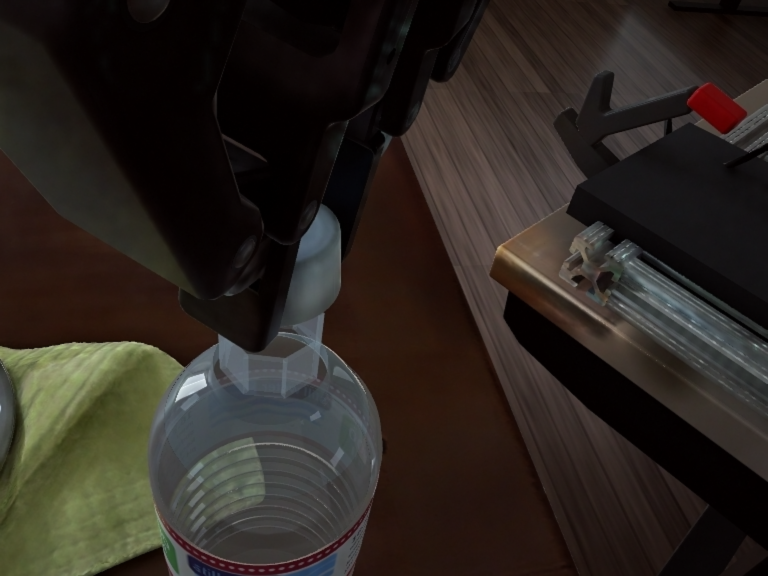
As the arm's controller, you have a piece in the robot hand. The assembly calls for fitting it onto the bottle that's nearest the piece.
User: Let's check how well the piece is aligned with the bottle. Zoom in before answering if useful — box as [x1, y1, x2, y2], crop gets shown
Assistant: [130, 190, 380, 440]
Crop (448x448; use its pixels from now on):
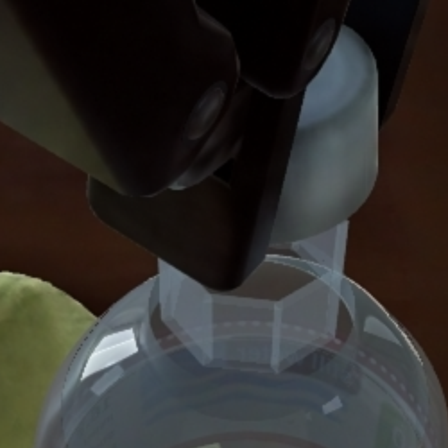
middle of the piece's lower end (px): (263, 166)
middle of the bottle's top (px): (256, 238)
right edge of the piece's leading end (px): (377, 164)
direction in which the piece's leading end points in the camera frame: [-0.06, 0.74, 0.66]
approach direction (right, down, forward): [-0.14, 0.71, 0.69]
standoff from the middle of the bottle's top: 3.9 mm
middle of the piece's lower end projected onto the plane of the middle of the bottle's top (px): (262, 187)
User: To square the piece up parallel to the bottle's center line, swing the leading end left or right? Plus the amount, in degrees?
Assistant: 4° left
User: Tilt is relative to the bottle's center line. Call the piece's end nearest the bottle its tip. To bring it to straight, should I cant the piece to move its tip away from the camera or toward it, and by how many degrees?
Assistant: Tip away from the camera, 2°
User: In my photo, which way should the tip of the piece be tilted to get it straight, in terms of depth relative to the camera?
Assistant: Away from the camera
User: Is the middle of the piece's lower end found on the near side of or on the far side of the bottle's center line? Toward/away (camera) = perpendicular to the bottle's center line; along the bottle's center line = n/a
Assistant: far side
